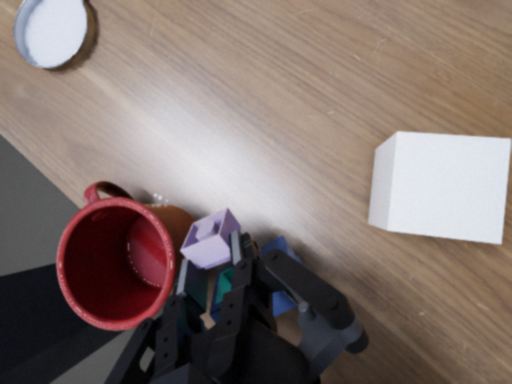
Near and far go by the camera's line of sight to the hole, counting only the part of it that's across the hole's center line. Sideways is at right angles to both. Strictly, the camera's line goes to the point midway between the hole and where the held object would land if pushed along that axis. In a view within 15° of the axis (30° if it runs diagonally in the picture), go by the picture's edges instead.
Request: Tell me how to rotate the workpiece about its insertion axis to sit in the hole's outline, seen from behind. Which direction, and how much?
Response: Counterclockwise, 12.0 degrees
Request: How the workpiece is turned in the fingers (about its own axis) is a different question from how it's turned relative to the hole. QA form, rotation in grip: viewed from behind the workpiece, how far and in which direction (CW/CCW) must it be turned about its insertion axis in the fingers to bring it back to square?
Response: 12.7° CCW
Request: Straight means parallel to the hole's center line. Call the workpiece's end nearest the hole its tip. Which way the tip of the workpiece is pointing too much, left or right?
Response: It points too much to the right.
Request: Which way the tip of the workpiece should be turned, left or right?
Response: It should be turned to the left.
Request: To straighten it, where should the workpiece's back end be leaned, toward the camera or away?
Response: It should be leaned away from the camera.
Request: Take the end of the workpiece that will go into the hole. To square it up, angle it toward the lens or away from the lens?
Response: Toward the lens
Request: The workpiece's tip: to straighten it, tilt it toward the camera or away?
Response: Toward, by 7.3°.
